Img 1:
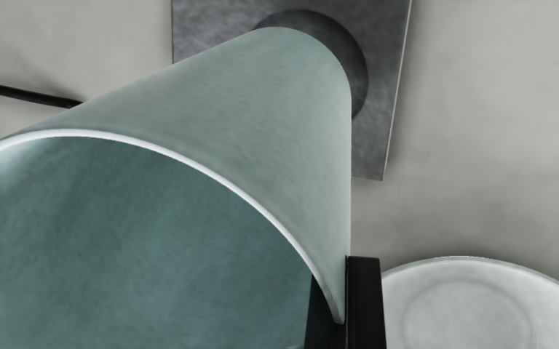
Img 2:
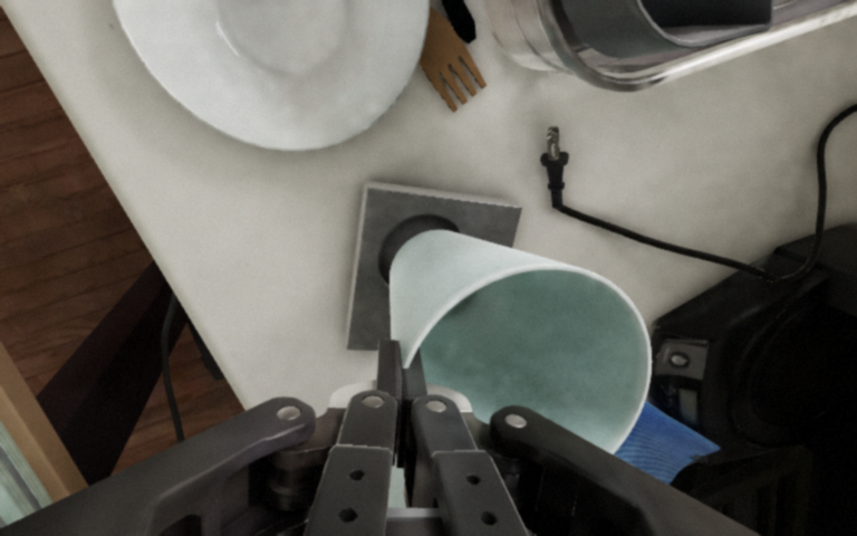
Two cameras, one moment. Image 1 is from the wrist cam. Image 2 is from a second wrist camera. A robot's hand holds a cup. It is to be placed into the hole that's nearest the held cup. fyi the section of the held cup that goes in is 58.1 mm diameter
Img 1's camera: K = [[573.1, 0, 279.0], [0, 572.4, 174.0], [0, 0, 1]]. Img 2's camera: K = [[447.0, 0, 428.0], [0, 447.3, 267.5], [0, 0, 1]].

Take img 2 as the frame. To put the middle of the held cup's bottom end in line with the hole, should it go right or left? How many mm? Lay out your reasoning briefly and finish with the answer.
Leading end at [435, 275], hole at [424, 259]
Gap along the axis ≈ 26.7 mm
Pushed straight in, it lands at [425, 259]
Its miss has a component of 1.4 px right
Scale that way ≈ 1.51 px/mm
Offset = 1.4 / 1.51 = 0.9 mm
=> 0.9 mm left
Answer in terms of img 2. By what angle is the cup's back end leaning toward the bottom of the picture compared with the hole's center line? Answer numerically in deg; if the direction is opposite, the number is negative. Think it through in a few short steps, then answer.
Leading end at [435, 275]
50 mm back along its center line: [460, 306]
If it were straight, that would be at [460, 313]
The difference has a component of 7.6 px toward the top of the picture
At about 1.82 px/mm, that's 7.6 / 1.82 = 4.2 mm
Its back end leans asin(4.2 / 50) = 5° that way, so its leading end points toward the bottom of the picture
=> -5
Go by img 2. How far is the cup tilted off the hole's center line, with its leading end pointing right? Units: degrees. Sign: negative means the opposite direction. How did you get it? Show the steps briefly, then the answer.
Leading end at [435, 275]
50 mm back along its center line: [460, 306]
If it were straight, that would be at [460, 313]
The difference has a component of 1.0 px left
At about 1.97 px/mm, that's 1.0 / 1.97 = 0.5 mm
Its back end leans asin(0.5 / 50) = 1° that way, so its leading end points right
=> 1
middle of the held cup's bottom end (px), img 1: [280, 96]
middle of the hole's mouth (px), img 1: [298, 79]
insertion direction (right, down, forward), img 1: [0.26, -0.40, 0.88]
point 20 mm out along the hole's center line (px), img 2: [431, 270]
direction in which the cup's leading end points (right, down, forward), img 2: [-0.22, -0.29, 0.93]
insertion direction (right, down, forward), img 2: [-0.23, -0.36, 0.90]
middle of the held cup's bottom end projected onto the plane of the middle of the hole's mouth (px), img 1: [296, 79]
